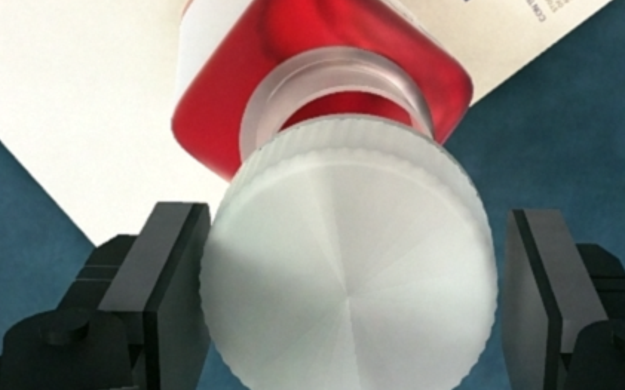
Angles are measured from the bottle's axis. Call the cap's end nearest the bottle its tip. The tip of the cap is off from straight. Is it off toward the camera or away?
away

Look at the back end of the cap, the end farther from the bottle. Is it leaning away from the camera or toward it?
Toward it

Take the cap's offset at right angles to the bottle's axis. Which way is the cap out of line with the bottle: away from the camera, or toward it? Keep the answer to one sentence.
It is out of line toward the camera.

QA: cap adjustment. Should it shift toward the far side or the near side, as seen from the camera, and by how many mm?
Far side, 6.2 mm

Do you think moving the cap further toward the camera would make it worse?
Yes

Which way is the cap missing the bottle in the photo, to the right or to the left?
It's missing it to the left.

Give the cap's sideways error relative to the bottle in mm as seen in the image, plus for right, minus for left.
-4.0 mm

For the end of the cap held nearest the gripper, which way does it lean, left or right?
left
